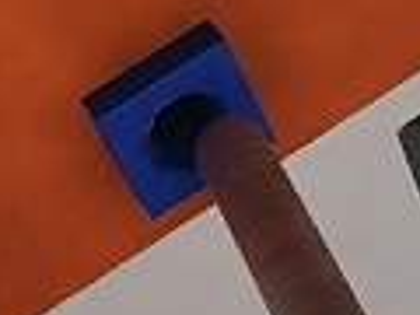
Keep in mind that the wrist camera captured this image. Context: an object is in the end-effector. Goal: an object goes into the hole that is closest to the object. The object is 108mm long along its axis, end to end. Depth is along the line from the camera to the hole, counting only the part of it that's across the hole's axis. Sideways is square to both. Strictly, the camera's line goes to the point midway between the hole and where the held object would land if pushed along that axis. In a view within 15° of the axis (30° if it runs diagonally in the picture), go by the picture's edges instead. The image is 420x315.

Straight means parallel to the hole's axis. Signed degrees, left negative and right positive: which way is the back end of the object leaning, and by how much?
-7.3°
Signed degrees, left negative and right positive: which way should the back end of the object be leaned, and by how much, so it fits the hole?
+7.3°
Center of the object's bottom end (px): (220, 130)
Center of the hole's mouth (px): (189, 132)
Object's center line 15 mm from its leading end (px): (265, 214)
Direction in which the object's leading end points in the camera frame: [-0.24, -0.47, 0.85]
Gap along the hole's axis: 3 mm
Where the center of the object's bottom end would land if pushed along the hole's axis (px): (208, 115)
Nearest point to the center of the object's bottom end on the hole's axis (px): (201, 148)
